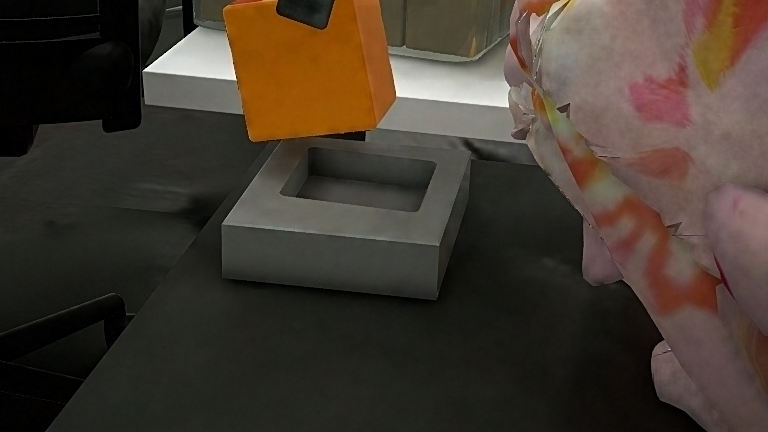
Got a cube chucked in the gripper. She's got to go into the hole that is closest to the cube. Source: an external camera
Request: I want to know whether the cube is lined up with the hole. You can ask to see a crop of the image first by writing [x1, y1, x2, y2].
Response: [80, 0, 490, 410]
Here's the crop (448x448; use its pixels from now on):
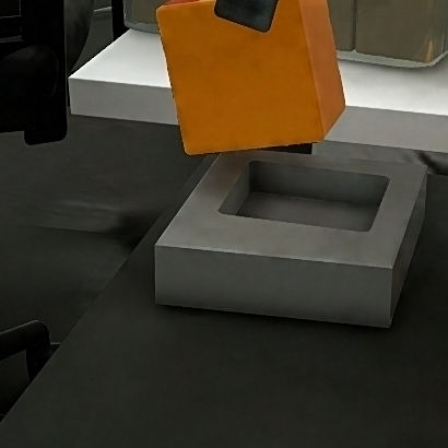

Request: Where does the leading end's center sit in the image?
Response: (268, 133)

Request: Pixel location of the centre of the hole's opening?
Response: (306, 194)

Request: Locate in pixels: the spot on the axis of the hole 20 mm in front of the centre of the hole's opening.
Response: (308, 143)

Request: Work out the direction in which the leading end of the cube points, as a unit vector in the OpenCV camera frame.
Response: [0.16, 0.95, 0.26]

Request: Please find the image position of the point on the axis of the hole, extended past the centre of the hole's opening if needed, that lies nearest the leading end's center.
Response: (307, 156)

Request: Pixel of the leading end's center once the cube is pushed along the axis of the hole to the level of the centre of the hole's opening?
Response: (267, 170)

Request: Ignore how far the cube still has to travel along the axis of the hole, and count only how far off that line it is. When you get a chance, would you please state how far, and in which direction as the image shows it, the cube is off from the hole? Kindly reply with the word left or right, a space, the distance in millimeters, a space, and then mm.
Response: left 15.0 mm

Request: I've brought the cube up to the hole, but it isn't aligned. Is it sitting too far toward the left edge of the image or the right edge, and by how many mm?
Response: The left edge, 15.0 mm

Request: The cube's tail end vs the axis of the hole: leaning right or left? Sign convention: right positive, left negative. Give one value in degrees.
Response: -11

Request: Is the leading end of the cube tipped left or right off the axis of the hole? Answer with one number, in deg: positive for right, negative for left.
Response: +11

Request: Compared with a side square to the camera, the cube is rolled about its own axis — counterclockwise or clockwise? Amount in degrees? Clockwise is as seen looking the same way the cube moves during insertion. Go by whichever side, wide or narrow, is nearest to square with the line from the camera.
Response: clockwise, 13°

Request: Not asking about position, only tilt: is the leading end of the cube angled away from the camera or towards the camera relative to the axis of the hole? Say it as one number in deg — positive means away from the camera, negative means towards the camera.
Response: -7

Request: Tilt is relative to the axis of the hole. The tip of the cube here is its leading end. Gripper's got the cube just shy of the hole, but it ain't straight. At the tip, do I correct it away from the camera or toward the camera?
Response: Away

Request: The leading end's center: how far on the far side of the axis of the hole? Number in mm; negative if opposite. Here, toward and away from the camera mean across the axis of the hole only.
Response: +24.9

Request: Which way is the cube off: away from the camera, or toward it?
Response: away
